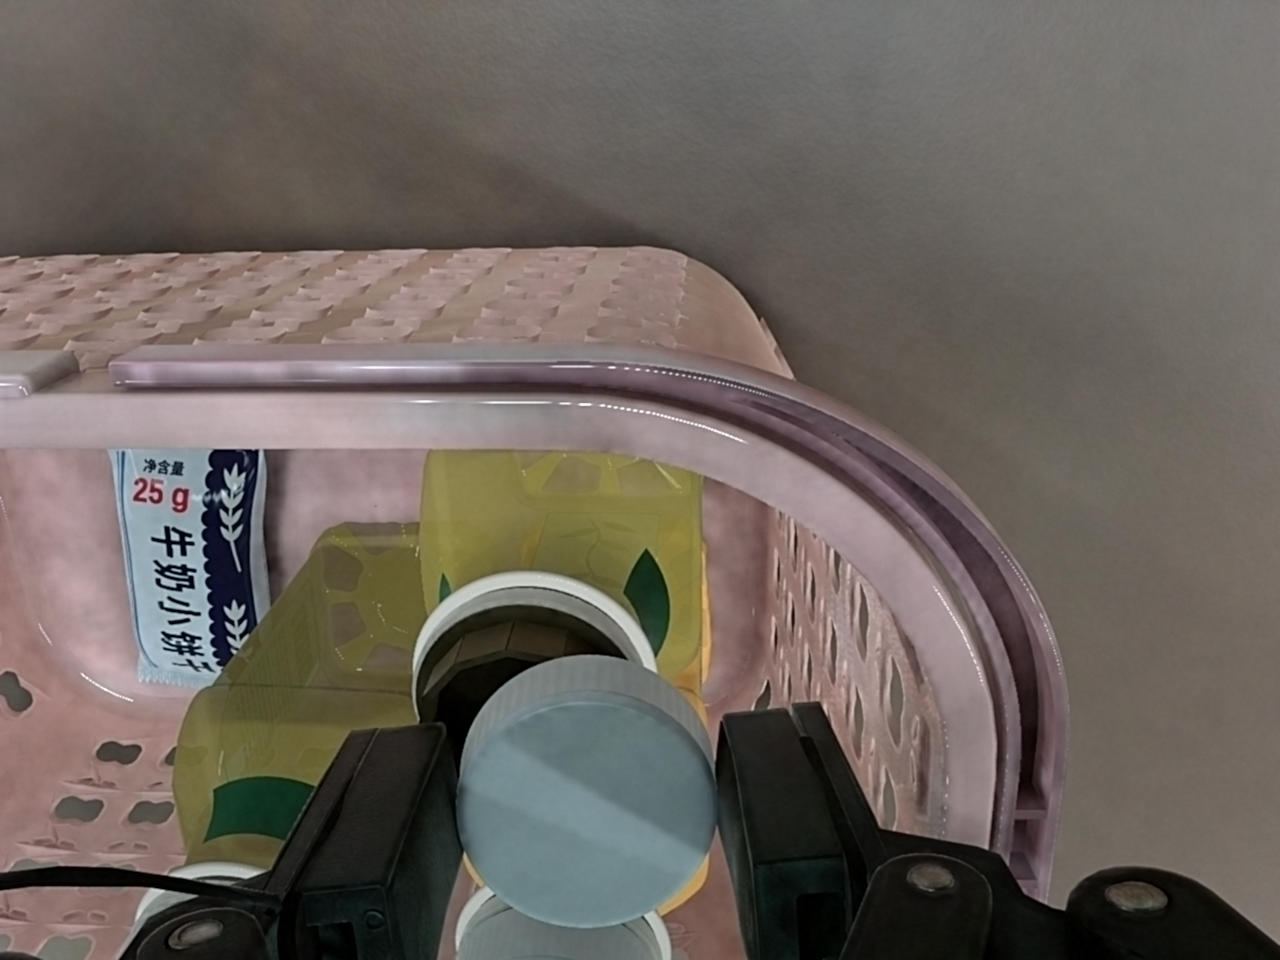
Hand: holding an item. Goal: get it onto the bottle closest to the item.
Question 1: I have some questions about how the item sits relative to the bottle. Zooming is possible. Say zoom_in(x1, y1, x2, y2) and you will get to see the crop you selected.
zoom_in(300, 360, 900, 960)
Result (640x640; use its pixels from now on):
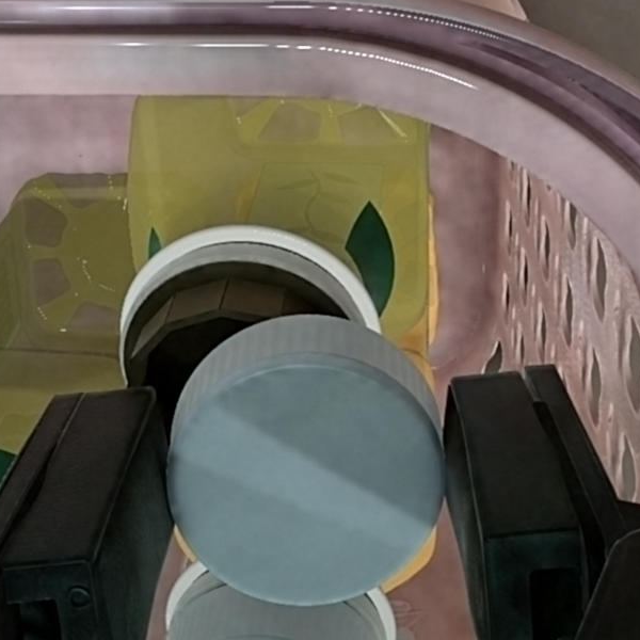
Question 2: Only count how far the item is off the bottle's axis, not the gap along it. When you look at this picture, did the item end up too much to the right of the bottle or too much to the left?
right
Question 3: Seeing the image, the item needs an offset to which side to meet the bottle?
The left
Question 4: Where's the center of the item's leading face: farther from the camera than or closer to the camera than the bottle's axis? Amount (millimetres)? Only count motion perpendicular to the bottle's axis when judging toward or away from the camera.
farther, 0.3 mm
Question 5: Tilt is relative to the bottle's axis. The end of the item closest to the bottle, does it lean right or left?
It leans left.
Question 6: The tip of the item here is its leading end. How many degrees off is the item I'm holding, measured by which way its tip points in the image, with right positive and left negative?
-4°
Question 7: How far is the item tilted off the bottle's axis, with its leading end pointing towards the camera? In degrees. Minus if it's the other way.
-12
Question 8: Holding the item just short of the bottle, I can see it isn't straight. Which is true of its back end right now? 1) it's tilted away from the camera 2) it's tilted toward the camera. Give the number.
2
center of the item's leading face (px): (307, 439)
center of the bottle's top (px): (235, 404)
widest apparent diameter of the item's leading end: 269 px
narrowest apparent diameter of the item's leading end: 243 px
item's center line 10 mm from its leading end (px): (307, 475)
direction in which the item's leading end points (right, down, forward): [-0.04, -0.23, 0.97]
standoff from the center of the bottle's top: 4.2 mm
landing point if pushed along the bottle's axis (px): (310, 420)
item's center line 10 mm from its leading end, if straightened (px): (299, 486)
